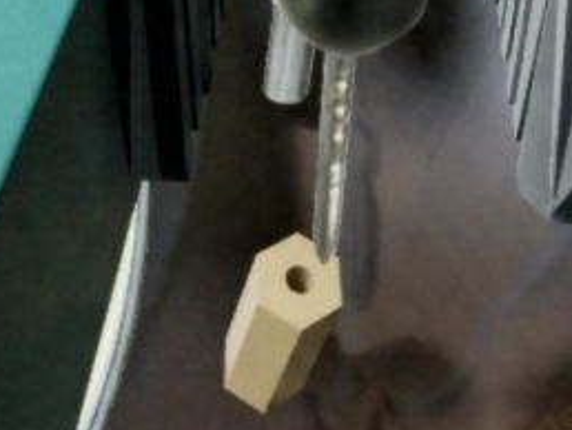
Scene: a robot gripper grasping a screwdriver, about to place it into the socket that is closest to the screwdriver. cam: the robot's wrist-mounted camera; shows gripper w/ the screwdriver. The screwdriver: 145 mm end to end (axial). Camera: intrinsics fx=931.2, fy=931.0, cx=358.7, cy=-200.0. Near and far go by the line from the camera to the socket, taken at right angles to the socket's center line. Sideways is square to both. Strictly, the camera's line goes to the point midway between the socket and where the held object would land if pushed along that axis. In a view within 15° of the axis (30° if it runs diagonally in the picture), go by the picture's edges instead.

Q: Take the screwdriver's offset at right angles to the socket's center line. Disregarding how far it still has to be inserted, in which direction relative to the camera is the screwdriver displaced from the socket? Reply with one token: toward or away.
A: toward
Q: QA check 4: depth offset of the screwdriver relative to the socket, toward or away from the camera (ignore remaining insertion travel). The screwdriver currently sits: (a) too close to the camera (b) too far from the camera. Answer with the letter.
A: a
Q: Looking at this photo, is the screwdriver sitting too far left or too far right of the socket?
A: It's sitting too far right.
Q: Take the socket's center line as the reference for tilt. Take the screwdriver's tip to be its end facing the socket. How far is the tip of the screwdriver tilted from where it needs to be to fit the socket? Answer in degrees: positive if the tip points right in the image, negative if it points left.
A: +10°
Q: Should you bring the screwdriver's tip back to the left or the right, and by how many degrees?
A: The left, 10°
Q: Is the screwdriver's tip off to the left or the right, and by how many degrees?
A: The right, 10°
